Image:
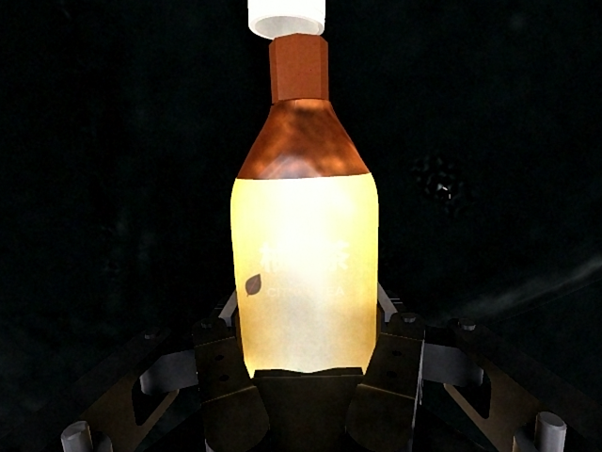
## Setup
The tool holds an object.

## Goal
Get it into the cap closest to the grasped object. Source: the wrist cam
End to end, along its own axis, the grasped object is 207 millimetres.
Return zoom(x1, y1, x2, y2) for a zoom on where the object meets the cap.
zoom(160, 0, 410, 250)
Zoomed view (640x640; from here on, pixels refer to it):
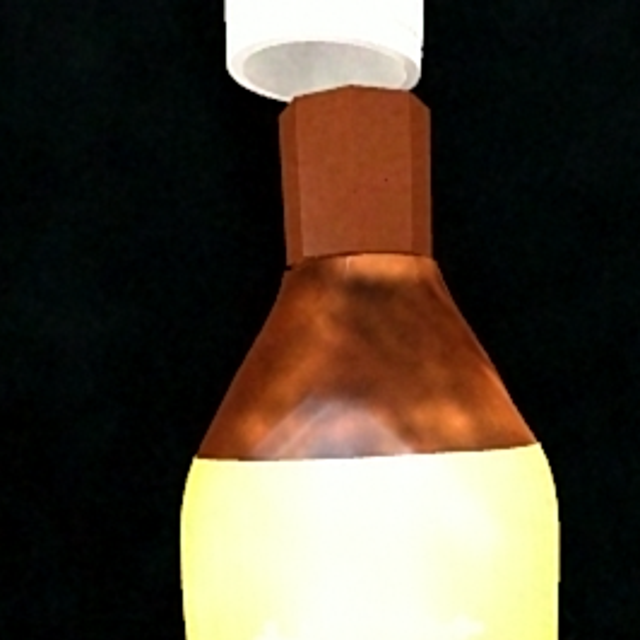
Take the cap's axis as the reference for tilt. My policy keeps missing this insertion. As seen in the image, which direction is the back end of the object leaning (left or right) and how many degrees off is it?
Right, 4 degrees
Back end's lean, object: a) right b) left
a
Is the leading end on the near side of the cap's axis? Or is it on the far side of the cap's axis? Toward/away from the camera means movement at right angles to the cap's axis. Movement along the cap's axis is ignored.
far side
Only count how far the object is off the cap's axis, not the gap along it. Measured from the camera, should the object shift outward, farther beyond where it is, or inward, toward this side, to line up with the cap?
Inward
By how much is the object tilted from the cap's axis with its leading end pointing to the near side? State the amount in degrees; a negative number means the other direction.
-1
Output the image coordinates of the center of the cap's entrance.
(324, 74)
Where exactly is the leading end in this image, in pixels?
(353, 113)
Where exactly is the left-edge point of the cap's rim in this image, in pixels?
(241, 71)
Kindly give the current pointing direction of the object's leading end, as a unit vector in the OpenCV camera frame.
[-0.04, -0.97, -0.25]
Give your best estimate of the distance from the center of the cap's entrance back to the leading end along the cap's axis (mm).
4.5
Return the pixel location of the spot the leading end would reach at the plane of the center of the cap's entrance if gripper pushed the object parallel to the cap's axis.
(354, 80)
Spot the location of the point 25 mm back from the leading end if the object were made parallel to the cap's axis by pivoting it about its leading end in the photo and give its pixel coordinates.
(350, 285)
